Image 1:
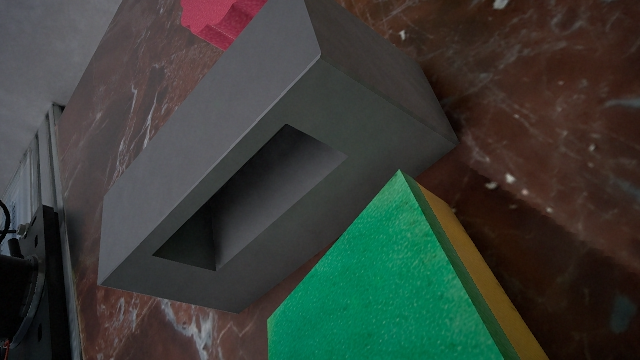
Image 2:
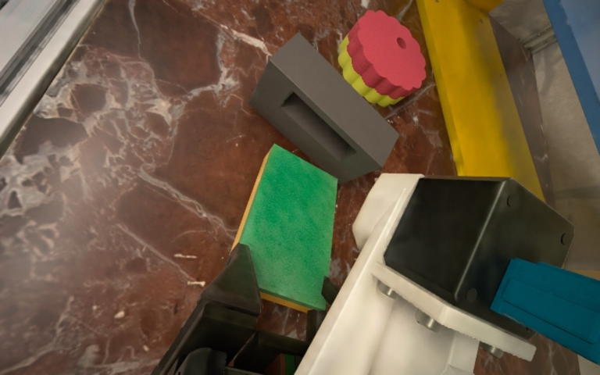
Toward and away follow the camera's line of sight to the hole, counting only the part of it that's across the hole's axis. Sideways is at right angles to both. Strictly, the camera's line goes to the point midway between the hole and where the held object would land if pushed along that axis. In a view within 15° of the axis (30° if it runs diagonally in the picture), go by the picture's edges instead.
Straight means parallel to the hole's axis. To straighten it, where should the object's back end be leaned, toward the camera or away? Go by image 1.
It should be leaned away from the camera.

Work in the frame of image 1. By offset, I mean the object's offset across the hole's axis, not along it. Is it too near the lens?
No

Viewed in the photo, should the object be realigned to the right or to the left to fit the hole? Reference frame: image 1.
Left

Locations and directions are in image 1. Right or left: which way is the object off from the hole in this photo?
It's off to the right.

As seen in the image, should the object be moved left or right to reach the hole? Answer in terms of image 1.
Left
